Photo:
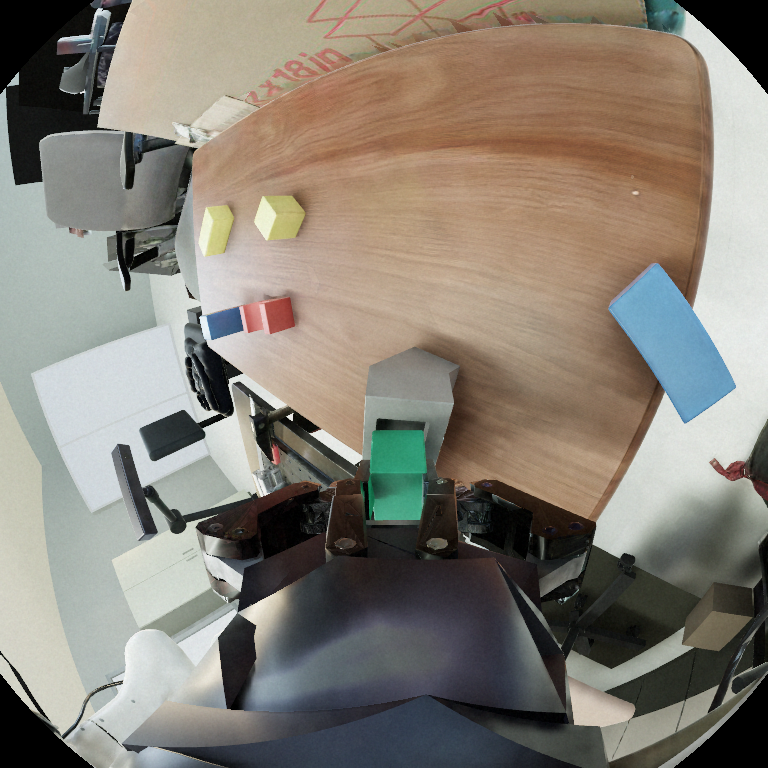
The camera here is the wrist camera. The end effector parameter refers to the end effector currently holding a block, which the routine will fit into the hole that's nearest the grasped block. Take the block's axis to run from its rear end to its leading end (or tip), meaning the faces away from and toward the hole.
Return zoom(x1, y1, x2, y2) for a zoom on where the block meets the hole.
zoom(340, 370, 490, 520)
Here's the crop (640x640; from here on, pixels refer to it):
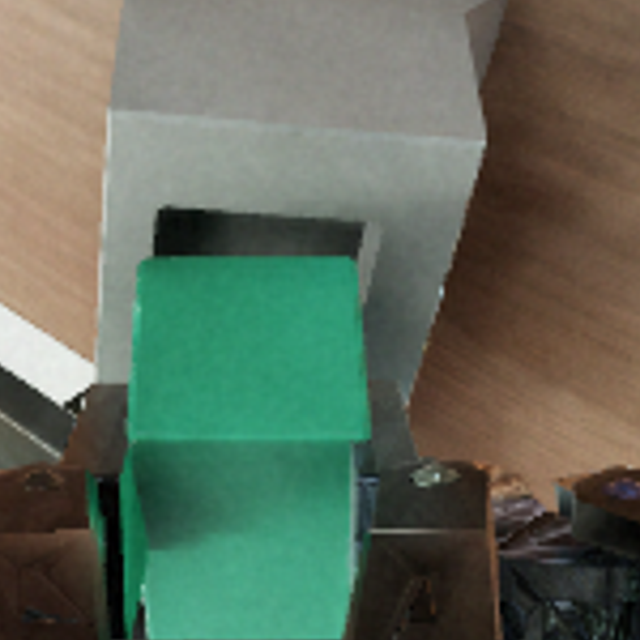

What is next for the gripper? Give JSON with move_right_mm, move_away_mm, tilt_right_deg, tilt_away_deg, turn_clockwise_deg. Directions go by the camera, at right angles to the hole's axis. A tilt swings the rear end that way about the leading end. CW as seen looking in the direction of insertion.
{"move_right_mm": -0.2, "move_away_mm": -1.8, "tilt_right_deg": -1, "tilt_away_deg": -1, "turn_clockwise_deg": 6}

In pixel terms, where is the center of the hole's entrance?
(245, 363)

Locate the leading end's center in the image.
(246, 393)

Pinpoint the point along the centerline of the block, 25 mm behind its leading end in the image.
(245, 543)

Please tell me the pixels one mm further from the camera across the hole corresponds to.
4.4

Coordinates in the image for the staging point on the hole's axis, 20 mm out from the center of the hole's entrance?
(243, 477)

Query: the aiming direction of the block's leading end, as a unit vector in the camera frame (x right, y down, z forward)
[0.03, -0.64, 0.77]

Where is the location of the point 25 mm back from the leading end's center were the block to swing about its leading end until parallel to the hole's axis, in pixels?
(243, 541)

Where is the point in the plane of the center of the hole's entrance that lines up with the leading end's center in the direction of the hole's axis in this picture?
(247, 371)
